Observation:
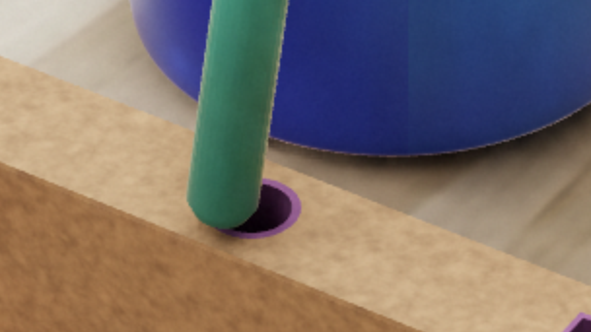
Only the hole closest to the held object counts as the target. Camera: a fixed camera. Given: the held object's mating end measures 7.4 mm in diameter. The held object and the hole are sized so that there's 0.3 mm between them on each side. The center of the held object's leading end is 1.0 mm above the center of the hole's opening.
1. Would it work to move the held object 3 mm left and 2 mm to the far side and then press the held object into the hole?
Not yet. That move goes the wrong way. Swing the held object's top 8° left and 3° to the near side, pivoting on its leading end. Shift the held object 3 mm right and 2 mm to the far side. Then slide it straight in.
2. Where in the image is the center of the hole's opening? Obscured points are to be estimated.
(252, 207)
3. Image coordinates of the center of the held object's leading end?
(220, 212)
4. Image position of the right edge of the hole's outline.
(292, 206)
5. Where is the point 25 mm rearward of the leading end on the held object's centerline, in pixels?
(249, 7)
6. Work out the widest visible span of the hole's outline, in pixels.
80 px
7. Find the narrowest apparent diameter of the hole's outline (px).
50 px
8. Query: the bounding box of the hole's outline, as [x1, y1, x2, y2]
[212, 183, 292, 232]
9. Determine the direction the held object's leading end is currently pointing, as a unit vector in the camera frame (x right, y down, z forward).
[-0.12, 0.81, 0.57]
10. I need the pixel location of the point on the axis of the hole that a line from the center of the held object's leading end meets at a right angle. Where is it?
(252, 200)
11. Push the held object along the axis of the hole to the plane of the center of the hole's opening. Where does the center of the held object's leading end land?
(220, 219)
